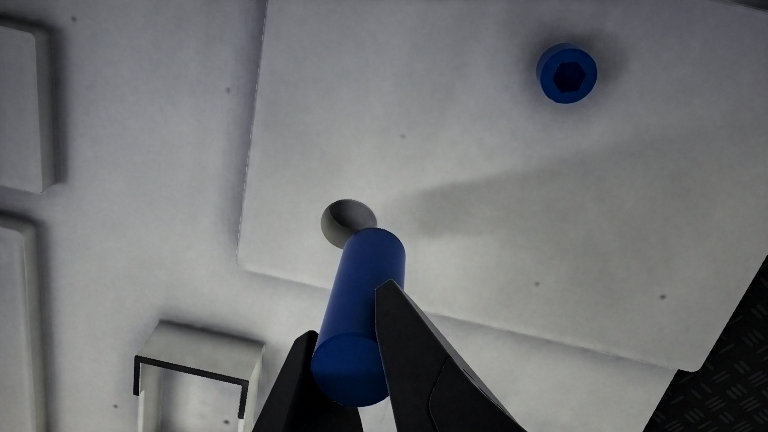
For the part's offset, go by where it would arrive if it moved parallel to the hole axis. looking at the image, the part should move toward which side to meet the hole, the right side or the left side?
the left side
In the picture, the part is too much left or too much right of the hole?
Too much right
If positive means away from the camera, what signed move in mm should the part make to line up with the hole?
+5.7 mm
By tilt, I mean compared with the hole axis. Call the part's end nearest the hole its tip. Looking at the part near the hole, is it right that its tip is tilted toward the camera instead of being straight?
No
